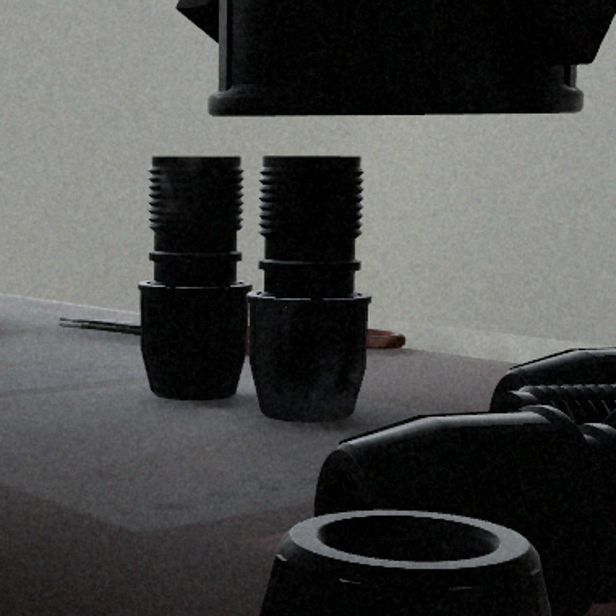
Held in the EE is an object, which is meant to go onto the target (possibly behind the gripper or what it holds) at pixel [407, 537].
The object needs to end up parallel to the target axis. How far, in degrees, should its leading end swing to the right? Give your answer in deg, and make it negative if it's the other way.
0
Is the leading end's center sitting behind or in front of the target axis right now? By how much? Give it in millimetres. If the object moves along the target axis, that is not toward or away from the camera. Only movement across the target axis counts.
4.3 mm in front
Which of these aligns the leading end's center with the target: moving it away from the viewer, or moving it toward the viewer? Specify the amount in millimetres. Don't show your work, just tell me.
4.3 mm away
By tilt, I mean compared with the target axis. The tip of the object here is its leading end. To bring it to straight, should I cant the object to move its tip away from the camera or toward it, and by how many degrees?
Tip toward the camera, 2°
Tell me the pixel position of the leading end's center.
[391, 114]
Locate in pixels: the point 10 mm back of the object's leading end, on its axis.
[393, 33]
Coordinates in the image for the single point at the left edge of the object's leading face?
[208, 116]
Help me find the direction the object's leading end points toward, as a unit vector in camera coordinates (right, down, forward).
[0.01, 0.98, 0.18]
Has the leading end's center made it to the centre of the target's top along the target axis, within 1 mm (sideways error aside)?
no
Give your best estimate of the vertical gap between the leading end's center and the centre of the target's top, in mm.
56.4
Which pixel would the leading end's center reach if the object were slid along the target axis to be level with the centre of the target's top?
[378, 544]
